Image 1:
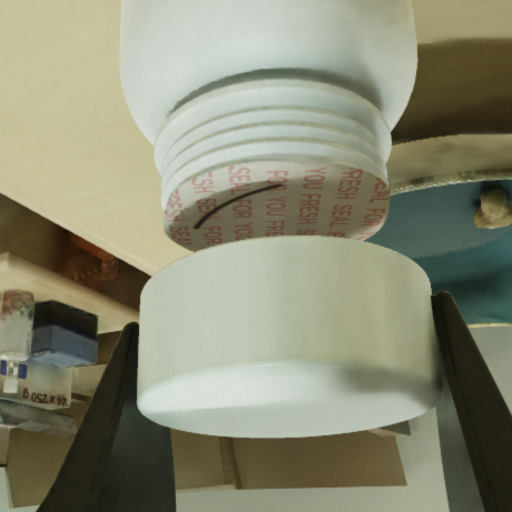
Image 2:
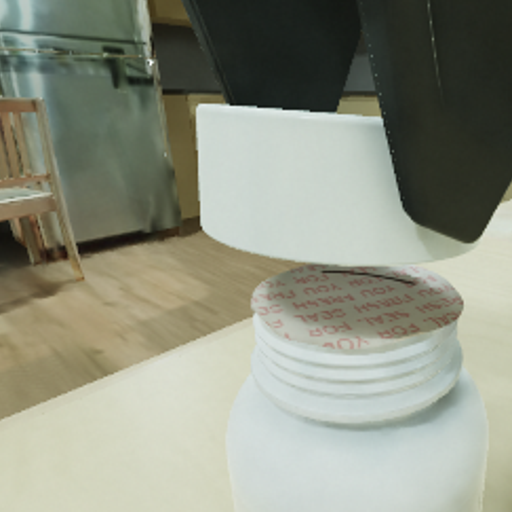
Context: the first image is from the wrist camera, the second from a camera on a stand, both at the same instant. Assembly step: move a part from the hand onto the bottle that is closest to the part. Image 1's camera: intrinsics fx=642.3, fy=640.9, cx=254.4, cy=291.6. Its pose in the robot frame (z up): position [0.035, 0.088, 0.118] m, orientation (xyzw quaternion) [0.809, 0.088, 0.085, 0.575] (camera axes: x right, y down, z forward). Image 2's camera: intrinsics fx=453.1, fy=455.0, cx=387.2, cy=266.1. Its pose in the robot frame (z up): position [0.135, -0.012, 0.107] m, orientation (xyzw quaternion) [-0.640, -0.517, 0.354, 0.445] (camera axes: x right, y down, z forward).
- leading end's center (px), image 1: (284, 302)
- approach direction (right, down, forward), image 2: [-0.01, 0.94, 0.35]
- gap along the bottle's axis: 13 mm
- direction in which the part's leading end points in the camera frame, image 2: [-0.08, 0.95, 0.31]
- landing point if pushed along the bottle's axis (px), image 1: (280, 226)
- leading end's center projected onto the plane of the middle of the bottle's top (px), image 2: (348, 296)
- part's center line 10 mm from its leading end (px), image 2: (349, 162)
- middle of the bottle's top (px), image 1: (277, 222)
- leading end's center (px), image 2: (346, 224)
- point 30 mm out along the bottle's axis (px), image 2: (352, 114)
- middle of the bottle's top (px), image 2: (355, 293)
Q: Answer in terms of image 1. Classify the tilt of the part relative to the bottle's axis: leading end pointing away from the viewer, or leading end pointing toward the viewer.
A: away
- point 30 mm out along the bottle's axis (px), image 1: (287, 410)
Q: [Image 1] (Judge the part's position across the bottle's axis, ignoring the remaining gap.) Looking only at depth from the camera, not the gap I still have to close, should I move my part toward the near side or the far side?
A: Toward the near side.
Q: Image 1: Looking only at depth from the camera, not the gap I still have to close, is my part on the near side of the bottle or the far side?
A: It's on the far side.
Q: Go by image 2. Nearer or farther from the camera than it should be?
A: nearer
